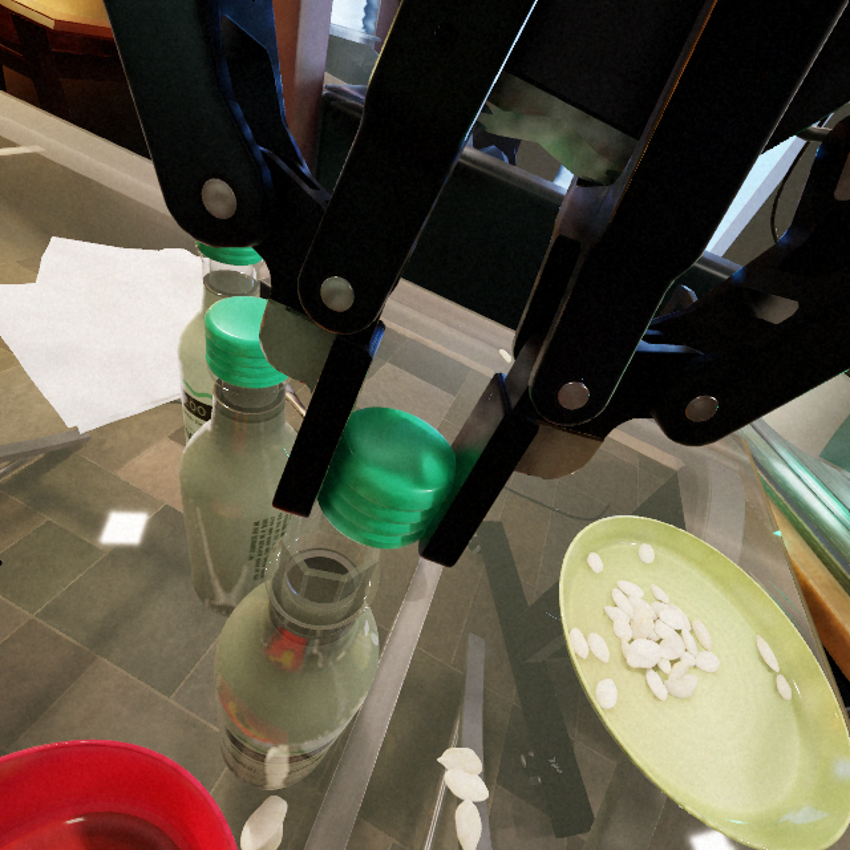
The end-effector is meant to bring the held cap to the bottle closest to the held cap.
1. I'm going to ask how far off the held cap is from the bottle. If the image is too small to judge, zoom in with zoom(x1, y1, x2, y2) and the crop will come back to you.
zoom(200, 370, 510, 680)
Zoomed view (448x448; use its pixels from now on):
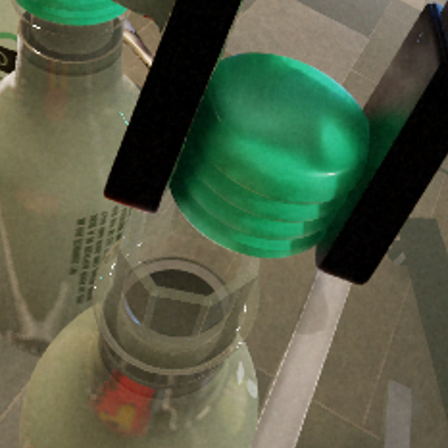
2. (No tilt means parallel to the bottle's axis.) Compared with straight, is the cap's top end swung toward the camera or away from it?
The top end is swung away from the camera.
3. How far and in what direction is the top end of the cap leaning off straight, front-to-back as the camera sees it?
8° away from the camera
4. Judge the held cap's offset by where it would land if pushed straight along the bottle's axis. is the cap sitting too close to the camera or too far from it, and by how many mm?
too far from the camera, 9 mm
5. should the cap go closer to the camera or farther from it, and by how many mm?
closer to the camera, 9 mm
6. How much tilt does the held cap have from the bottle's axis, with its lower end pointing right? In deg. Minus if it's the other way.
-5
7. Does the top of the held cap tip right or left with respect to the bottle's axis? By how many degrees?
5 deg right
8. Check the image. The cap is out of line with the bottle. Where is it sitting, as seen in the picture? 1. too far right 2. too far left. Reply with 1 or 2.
1
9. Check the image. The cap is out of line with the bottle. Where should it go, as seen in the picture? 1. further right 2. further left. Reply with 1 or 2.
2
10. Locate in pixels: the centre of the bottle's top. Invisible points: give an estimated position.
(195,237)
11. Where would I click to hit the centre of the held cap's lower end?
(251,188)
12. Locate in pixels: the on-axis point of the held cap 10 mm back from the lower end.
(275,142)
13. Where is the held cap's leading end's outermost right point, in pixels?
(330,219)
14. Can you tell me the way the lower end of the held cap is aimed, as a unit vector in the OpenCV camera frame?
[-0.39, 0.75, 0.53]
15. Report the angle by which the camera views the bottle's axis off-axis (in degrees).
32
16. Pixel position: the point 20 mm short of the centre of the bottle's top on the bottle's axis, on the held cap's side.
(221,149)
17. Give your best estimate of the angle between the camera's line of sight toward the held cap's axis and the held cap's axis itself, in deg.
46
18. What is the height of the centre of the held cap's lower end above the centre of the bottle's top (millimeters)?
3
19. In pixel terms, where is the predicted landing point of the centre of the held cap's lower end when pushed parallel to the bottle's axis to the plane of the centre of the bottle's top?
(248,198)
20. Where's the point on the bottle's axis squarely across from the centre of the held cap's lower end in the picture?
(198,227)
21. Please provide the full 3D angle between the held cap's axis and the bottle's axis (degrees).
10
